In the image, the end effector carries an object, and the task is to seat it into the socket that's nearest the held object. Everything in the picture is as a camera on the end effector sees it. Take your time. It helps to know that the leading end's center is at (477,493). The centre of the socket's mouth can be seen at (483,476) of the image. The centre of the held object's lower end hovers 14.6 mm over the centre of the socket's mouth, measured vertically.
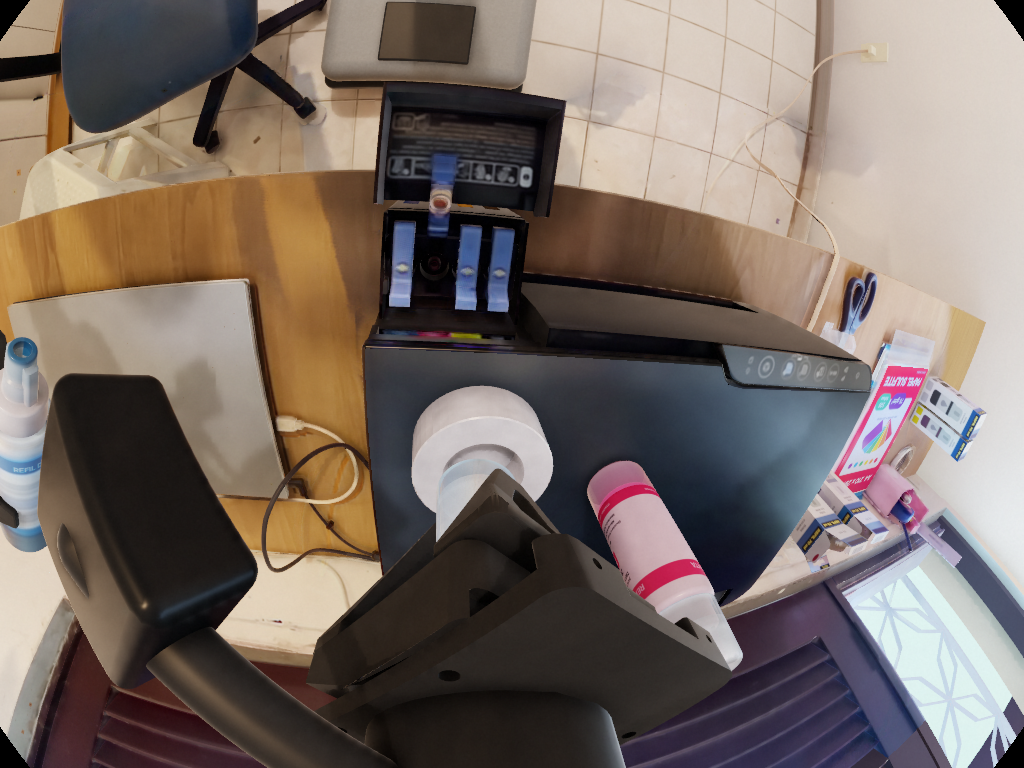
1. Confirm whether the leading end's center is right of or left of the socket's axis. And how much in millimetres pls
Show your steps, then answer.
Leading end at (477,493), socket at (483,476)
Gap along the axis ≈ 14.6 mm
Pushed straight in, it lands at (474,471)
Its miss has a component of 8.6 px left
Scale that way ≈ 2.16 px/mm
Offset = 8.6 / 2.16 = 4.0 mm
So: left, 4.0 mm
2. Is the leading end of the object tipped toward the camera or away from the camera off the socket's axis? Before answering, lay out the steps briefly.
Leading end at (477,493)
10 mm back along its center line: (478,506)
If it were straight, that would be at (479,509)
The difference has a component of 2.8 px toward the camera
At about 1.65 px/mm, that's 2.8 / 1.65 = 1.7 mm
Its rear end leans asin(1.7 / 10) = 10° that way, so its leading end points away from the camera
So: away
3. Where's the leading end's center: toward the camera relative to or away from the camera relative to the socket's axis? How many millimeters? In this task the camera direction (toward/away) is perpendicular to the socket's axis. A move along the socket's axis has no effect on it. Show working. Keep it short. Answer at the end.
Leading end at (477,493), socket at (483,476)
Gap along the axis ≈ 14.6 mm
Pushed straight in, it lands at (474,471)
Its miss has a component of 6.6 px toward the camera
Scale that way ≈ 1.6 px/mm
Offset = 6.6 / 1.6 = 4.1 mm
So: toward, 4.1 mm
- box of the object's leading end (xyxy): [436, 457, 517, 524]
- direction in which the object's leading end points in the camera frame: [-0.11, -0.34, 0.94]
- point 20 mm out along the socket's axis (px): (489,506)
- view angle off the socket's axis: 42°
